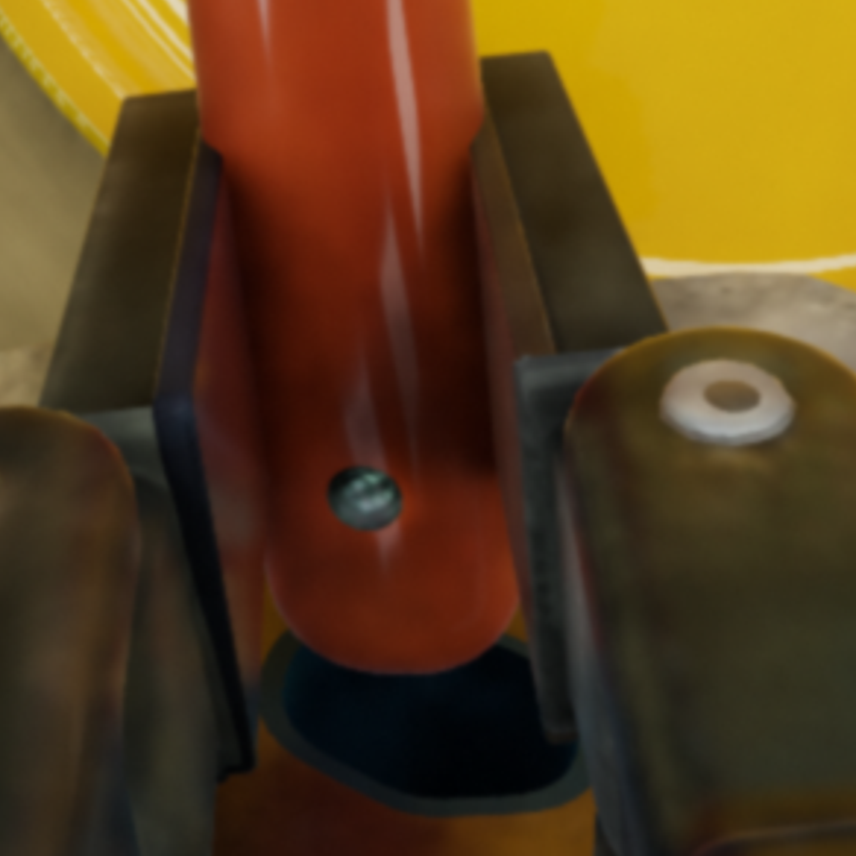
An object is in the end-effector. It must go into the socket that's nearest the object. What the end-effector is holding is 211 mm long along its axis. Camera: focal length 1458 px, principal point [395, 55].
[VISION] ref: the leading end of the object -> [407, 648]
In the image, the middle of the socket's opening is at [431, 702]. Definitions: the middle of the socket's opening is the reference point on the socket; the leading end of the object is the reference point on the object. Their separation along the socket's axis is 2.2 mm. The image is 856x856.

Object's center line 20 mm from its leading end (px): [375, 394]
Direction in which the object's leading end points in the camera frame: [0.10, 0.94, 0.32]
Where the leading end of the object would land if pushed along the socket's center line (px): [403, 676]
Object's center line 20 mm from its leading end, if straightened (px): [447, 388]
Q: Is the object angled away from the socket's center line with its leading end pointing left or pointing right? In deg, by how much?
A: Right, 13 degrees
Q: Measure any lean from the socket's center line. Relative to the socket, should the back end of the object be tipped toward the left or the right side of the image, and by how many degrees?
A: Toward the right side, 13 degrees
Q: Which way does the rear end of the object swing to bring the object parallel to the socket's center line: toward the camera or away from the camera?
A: Away
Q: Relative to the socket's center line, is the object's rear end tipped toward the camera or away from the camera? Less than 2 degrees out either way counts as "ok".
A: Toward
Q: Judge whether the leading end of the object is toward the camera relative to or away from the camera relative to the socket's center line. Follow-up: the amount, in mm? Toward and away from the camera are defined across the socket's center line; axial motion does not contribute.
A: Away, 2 mm
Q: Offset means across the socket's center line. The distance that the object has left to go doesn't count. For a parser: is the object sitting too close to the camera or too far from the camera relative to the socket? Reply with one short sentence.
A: It is too far from the camera.
